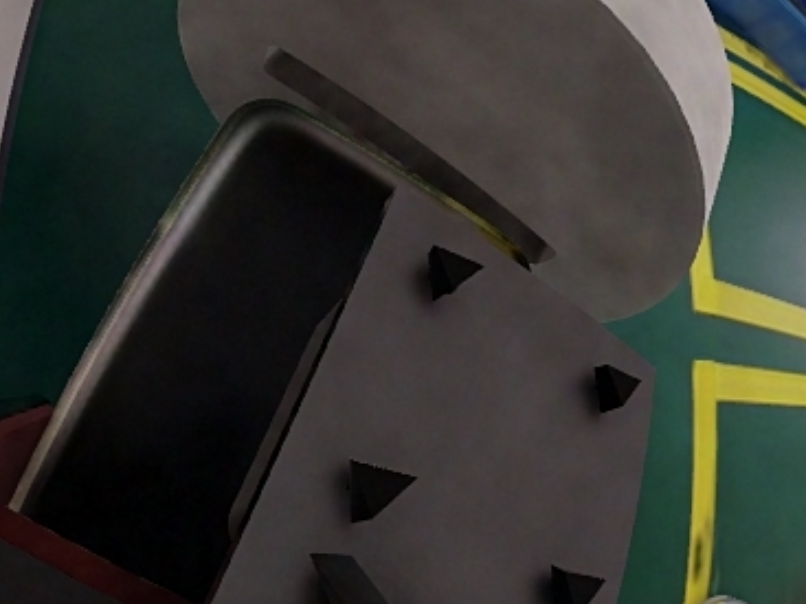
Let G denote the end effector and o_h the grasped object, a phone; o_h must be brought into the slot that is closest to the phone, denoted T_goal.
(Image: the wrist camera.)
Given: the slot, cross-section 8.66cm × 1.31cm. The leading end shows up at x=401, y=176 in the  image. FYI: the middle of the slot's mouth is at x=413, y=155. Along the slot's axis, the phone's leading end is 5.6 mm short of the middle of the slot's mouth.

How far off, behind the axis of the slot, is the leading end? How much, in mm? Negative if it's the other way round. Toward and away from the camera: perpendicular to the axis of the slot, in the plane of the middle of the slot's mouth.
2

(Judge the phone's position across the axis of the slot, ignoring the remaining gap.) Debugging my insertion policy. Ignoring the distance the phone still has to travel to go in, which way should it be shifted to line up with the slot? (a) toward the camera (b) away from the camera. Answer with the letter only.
a

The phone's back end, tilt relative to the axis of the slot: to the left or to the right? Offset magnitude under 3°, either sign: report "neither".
right
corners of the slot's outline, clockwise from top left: x=270, y=41, x=560, y=255, x=532, y=266, x=261, y=70
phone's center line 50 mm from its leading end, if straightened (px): x=292, y=343
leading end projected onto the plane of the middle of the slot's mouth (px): x=412, y=160
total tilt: 5°
